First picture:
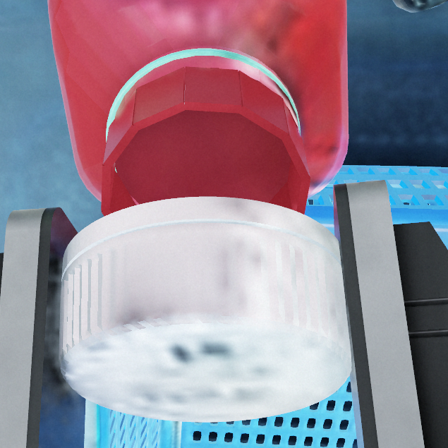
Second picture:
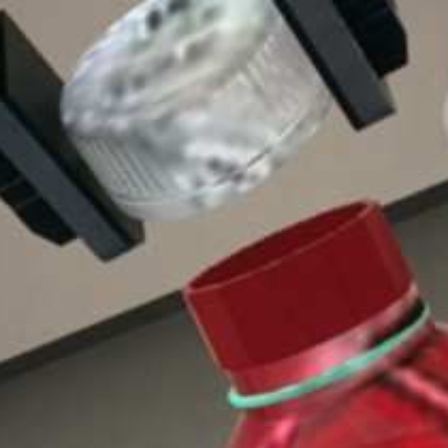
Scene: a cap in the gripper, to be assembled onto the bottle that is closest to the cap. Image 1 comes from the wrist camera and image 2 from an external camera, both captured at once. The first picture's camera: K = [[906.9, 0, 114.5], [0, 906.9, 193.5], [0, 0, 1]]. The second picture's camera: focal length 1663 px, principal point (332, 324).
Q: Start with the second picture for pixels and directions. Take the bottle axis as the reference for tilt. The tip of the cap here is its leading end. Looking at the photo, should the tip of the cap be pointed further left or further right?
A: It should be pointed further left.
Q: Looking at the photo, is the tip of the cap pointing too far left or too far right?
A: It's pointing too far right.
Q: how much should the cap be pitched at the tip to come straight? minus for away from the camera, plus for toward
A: +25°
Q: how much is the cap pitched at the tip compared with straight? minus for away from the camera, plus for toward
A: -25°
